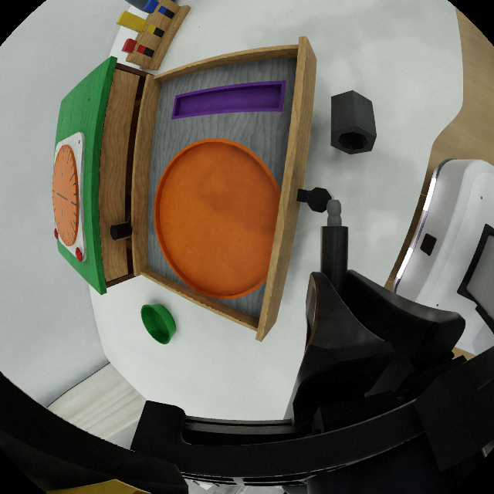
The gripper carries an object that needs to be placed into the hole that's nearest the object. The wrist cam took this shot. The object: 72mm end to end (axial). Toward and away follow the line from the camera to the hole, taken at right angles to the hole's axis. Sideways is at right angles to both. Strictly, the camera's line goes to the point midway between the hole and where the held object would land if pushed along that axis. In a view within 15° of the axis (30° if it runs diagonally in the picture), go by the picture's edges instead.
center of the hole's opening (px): (352, 141)
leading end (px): (333, 200)
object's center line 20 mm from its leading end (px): (334, 237)
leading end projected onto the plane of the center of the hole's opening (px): (336, 136)
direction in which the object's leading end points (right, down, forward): [0.00, -1.00, -0.05]
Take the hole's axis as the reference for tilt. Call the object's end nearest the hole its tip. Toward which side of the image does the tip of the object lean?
Left
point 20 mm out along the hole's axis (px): (353, 168)
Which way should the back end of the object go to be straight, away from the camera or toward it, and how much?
Toward the camera, 13 degrees.
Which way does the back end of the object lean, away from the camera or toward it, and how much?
Away from the camera, 13 degrees.
